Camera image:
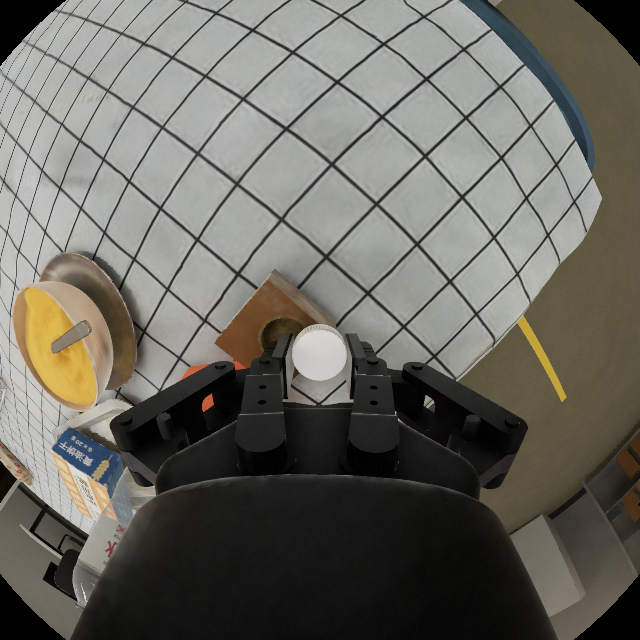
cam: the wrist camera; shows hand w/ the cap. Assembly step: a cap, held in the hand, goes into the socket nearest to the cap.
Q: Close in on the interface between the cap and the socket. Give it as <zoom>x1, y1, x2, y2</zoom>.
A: <zoom>260, 240, 430, 410</zoom>
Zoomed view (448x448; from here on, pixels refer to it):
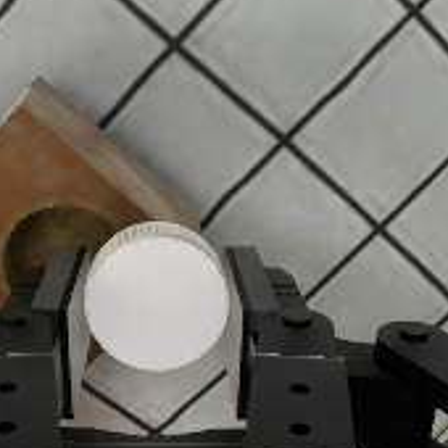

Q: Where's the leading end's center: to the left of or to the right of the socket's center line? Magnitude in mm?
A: 20.5 mm right

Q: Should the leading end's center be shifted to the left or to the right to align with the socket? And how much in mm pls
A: 20.5 mm left

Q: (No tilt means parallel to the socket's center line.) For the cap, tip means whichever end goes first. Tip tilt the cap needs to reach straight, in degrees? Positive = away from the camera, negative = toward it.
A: -12°

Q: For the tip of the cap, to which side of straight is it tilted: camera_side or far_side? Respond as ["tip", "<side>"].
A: ["tip", "far_side"]

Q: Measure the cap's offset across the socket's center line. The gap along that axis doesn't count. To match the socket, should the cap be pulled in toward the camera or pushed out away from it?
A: Pushed out

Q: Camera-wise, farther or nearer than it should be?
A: Nearer
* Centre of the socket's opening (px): (67, 266)
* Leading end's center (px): (156, 287)
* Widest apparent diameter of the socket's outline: 130 px
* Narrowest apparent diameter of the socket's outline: 114 px
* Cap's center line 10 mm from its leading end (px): (156, 302)
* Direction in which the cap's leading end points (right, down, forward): [0.00, -0.20, 0.98]
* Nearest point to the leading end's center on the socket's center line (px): (59, 297)
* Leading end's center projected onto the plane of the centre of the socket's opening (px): (157, 256)
